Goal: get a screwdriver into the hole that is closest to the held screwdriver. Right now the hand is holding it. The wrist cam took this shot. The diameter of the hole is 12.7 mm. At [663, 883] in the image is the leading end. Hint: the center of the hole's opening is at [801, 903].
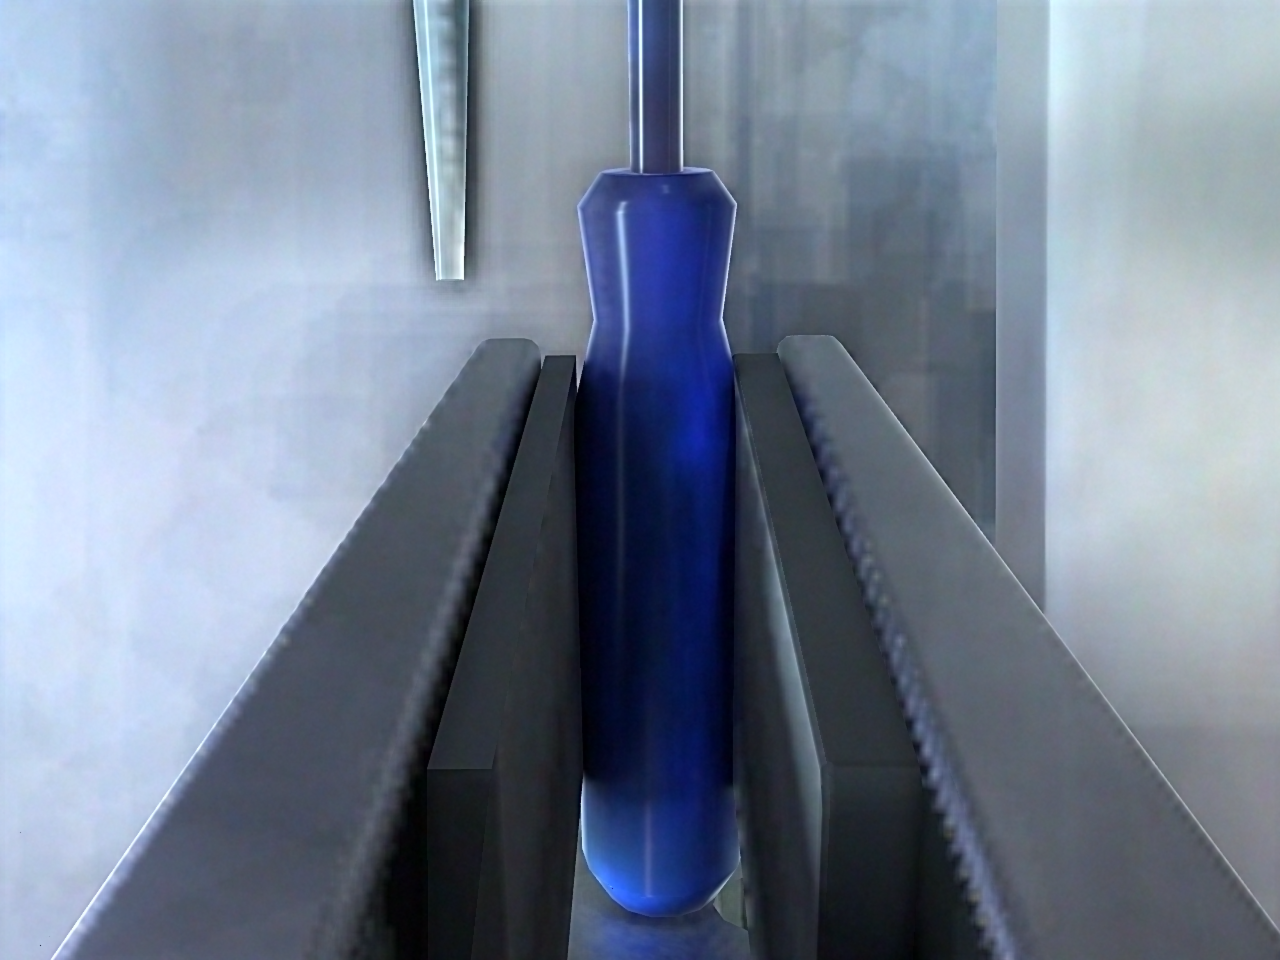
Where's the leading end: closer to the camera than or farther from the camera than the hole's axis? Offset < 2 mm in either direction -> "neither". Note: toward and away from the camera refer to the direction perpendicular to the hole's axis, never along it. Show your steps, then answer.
Leading end at [663, 883], hole at [801, 903]
Gap along the axis ≈ 1.3 mm
Pushed straight in, it lands at [663, 901]
Its miss has a component of 0.1 px farther from the camera
Scale that way ≈ 5.46 px/mm
Offset = 0.1 / 5.46 = 0.0 mm
Answer: neither
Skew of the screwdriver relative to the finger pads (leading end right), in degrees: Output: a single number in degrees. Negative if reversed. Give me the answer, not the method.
0
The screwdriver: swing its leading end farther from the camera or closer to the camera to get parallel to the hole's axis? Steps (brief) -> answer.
If it were straight, the screwdriver would be seen about 69° from end-on
It's seen about 56° from end-on
Its back end leans 69 - 56 = 13° closer to the camera, so its leading end points farther from the camera
Answer: closer
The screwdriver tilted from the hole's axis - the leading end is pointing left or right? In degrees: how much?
1 degree left
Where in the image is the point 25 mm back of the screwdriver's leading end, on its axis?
[661, 558]
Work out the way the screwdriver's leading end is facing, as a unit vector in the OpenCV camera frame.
[0.01, 0.95, 0.31]
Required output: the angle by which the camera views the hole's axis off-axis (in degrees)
68
